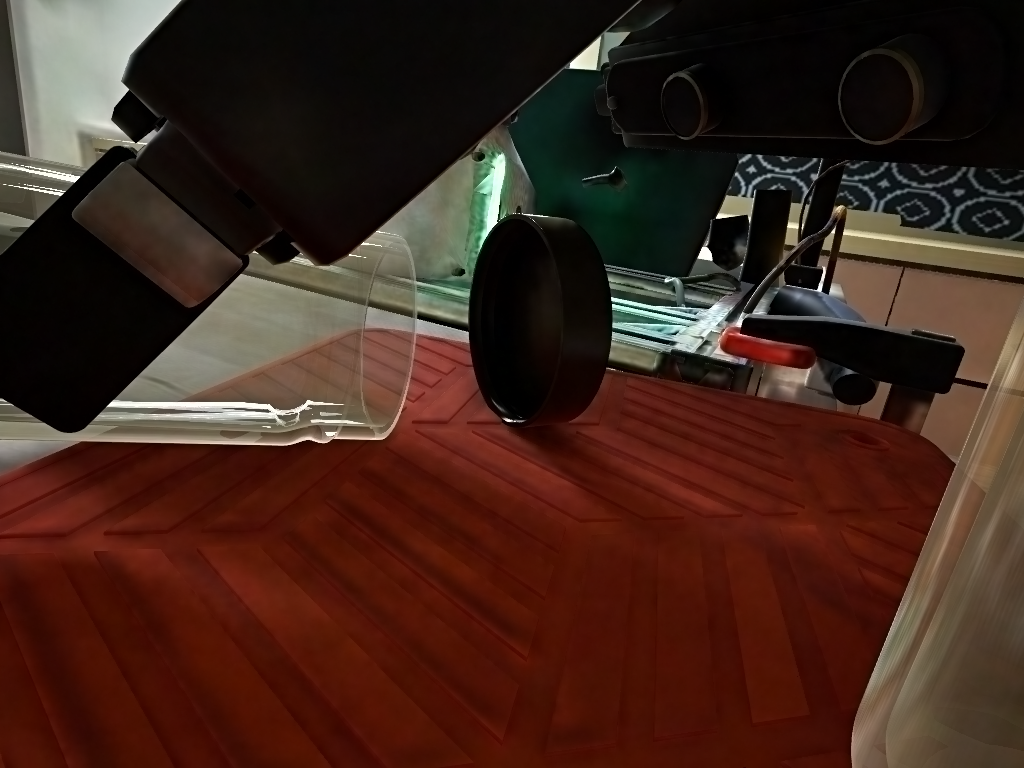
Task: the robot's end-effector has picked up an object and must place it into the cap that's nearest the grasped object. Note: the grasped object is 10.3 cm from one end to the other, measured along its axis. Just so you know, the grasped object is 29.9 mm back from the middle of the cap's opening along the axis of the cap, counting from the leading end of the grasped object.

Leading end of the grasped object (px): [384, 338]
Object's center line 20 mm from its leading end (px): [288, 327]
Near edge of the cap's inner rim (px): [561, 320]
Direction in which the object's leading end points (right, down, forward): [0.89, 0.07, 0.46]

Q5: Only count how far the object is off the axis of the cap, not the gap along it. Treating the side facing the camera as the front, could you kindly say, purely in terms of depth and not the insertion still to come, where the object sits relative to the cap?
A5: Behind it

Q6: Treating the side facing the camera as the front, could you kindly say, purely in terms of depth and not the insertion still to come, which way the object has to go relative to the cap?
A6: Toward the front

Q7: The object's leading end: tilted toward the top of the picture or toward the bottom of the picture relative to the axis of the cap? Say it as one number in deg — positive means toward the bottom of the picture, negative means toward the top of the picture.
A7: 7

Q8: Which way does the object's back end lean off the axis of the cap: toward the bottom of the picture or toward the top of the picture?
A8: Up

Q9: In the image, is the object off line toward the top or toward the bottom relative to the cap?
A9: Toward the bottom

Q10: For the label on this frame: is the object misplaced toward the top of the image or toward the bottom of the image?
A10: Bottom

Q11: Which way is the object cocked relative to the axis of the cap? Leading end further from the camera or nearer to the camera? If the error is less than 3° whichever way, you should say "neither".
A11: neither
